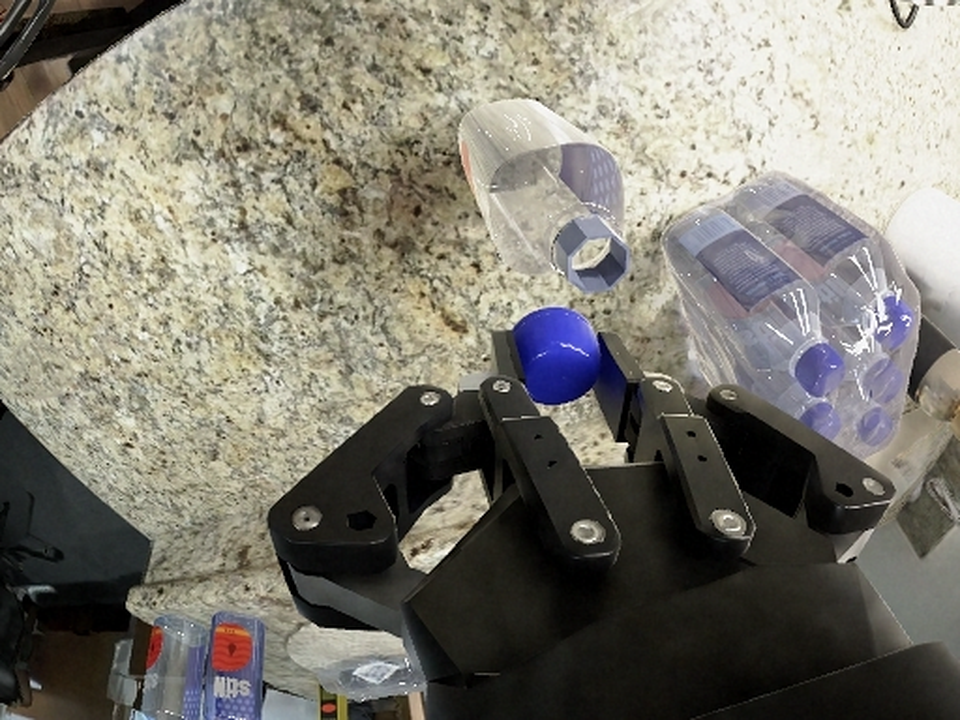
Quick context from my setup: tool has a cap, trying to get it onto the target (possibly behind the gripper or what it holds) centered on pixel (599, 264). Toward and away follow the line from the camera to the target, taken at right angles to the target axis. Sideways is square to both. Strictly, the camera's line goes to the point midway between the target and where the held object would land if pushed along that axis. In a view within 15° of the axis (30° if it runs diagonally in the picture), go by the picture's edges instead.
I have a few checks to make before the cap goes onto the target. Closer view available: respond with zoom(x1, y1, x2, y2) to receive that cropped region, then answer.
zoom(400, 180, 700, 480)
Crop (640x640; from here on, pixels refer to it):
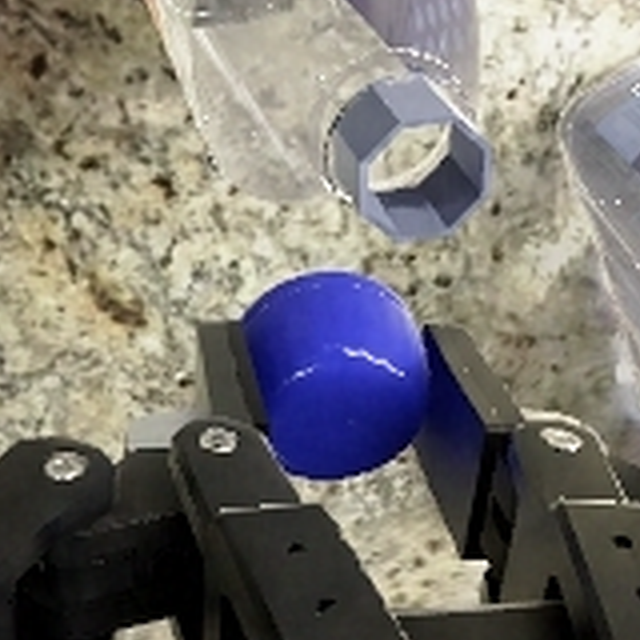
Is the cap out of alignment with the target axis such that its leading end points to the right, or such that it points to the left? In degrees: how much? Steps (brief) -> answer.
Leading end at (321, 341)
20 mm back along its center line: (339, 424)
If it were straight, that would be at (354, 419)
The difference has a component of 15.4 px to the left
At about 6.45 px/mm, that's 15.4 / 6.45 = 2.4 mm
Its rear end leans asin(2.4 / 20) = 7° that way, so its leading end points to the right
Answer: Right, 7 degrees
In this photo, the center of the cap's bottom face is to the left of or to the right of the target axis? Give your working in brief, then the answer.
Leading end at (321, 341), target at (426, 181)
Gap along the axis ≈ 17.9 mm
Pushed straight on, it lands at (295, 282)
Its miss has a component of 163.7 px to the left
Scale that way ≈ 5.57 px/mm
Offset = 163.7 / 5.57 = 29.4 mm
Answer: Left
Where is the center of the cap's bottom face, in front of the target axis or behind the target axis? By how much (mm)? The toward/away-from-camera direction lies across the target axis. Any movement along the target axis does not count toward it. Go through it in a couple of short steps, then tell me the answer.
Leading end at (321, 341), target at (426, 181)
Gap along the axis ≈ 17.9 mm
Pushed straight on, it lands at (295, 282)
Its miss has a component of 24.6 px away from the viewer
Scale that way ≈ 4.53 px/mm
Offset = 24.6 / 4.53 = 5.4 mm
Answer: Behind, 5.4 mm
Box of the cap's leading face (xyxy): [229, 266, 411, 408]
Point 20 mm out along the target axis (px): (468, 240)
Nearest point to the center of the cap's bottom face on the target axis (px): (463, 233)
